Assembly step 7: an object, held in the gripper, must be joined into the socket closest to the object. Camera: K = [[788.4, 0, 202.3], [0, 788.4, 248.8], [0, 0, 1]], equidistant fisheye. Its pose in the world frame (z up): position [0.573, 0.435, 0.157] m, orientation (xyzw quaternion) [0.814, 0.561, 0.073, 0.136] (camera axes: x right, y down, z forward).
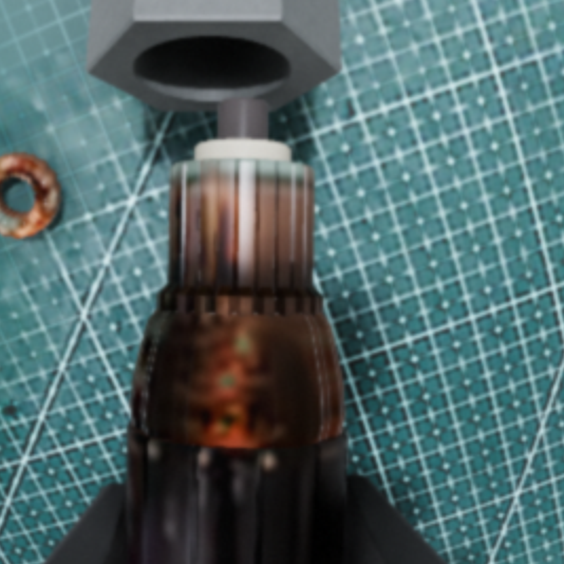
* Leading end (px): (243, 101)
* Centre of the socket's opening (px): (212, 71)
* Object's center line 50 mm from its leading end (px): (236, 474)
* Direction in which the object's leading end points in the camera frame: [0.02, -1.00, 0.03]
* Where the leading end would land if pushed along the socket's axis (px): (243, 84)

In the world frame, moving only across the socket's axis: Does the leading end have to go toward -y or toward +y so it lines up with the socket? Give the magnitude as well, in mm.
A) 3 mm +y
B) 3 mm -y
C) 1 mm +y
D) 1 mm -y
B

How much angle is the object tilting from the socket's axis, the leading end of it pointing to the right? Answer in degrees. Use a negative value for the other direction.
-0.1

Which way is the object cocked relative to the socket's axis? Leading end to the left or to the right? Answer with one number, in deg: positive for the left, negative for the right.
0.1

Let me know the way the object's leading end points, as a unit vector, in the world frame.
[-0.88, 0.35, -0.33]

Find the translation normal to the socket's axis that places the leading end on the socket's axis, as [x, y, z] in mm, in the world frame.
[-3.4, -3.0, 3.7]

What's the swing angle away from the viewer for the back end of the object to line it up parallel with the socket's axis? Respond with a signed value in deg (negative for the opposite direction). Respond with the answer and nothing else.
-9.5

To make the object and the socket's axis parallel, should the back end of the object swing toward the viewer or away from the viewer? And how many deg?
Toward, 9.5°

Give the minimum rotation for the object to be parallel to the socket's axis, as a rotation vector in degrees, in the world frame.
[-3, -9, 0]

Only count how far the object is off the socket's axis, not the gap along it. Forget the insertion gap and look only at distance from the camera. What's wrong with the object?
Too far from the camera.

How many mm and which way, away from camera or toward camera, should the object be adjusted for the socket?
4 mm toward the camera.
